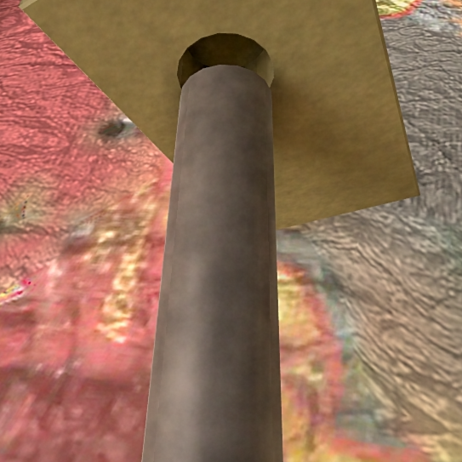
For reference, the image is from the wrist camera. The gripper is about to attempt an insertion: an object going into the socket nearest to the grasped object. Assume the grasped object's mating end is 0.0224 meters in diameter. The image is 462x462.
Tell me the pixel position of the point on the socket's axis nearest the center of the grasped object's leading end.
(225, 90)
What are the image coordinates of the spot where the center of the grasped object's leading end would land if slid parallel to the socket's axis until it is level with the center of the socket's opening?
(226, 85)
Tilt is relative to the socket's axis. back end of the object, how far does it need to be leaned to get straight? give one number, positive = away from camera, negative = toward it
-4°
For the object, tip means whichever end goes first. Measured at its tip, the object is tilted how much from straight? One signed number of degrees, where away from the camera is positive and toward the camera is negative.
-4°
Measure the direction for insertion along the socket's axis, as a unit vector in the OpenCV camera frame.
[0.02, -0.84, 0.54]
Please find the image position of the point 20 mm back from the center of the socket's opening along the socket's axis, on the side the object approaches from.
(224, 137)
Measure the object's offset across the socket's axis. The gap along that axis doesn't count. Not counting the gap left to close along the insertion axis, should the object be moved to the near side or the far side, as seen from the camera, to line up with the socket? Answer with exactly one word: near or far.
near
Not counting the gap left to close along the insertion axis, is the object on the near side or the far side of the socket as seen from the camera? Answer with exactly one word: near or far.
far
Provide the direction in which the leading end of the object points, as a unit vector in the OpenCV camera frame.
[0.04, -0.88, 0.48]
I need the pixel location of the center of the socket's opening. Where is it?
(225, 75)
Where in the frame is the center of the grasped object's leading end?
(226, 100)
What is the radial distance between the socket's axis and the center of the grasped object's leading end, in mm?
3.1 mm
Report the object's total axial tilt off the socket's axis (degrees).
4°
